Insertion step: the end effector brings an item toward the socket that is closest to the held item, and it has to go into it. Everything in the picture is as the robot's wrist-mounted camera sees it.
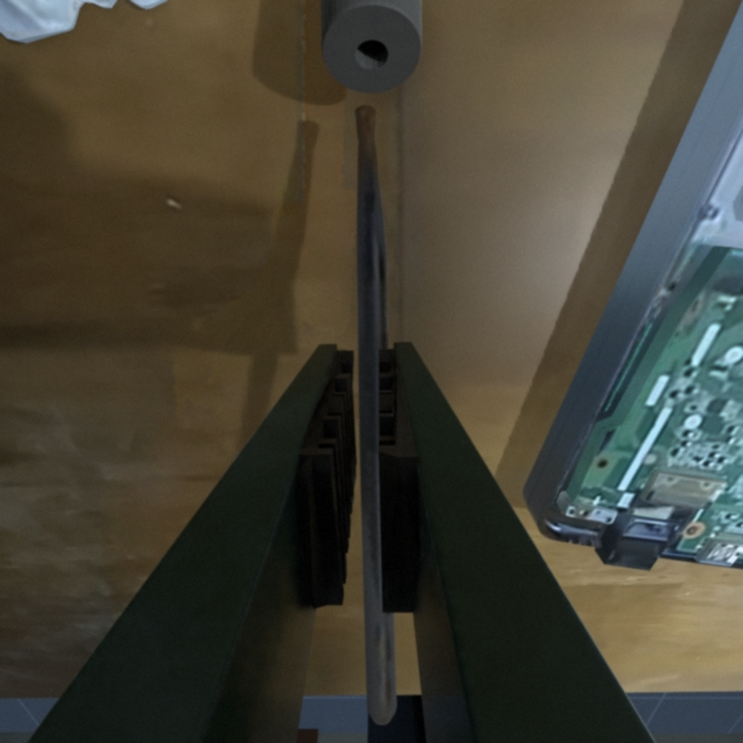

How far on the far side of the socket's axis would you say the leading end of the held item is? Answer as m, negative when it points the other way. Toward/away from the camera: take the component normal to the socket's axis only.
0.008
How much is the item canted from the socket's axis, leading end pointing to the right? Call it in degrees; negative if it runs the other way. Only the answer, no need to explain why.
-0.6
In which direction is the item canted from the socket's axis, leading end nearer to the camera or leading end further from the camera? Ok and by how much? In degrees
0.4 degrees nearer
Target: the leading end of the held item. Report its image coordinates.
[365, 113]
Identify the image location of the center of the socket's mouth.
[371, 55]
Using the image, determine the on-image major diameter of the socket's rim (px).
33
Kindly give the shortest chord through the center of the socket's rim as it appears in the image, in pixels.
29
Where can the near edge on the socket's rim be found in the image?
[371, 39]
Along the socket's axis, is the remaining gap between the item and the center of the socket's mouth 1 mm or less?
No
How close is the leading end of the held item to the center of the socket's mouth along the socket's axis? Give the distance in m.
0.006 m
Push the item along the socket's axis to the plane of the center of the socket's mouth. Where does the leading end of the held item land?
[364, 85]
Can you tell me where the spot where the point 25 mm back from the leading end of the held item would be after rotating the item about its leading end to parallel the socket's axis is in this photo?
[367, 221]
